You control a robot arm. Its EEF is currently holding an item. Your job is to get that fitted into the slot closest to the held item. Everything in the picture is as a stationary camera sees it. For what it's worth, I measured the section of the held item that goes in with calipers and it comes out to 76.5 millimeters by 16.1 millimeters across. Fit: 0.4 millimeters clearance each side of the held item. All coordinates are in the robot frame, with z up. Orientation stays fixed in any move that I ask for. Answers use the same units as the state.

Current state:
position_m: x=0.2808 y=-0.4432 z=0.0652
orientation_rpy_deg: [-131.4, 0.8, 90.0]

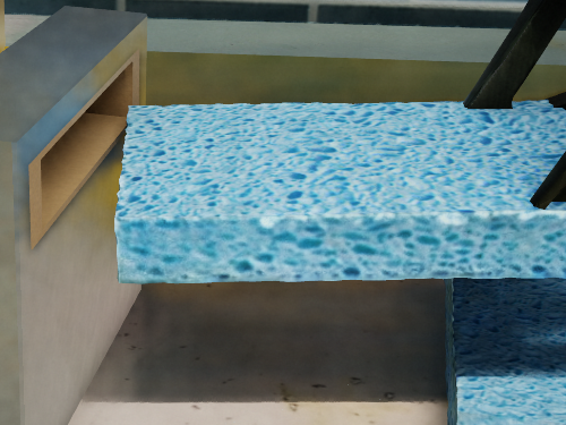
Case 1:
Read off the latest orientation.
[-131.4, 0.8, 90.0]
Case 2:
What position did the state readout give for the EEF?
x=0.2808 y=-0.4432 z=0.0652
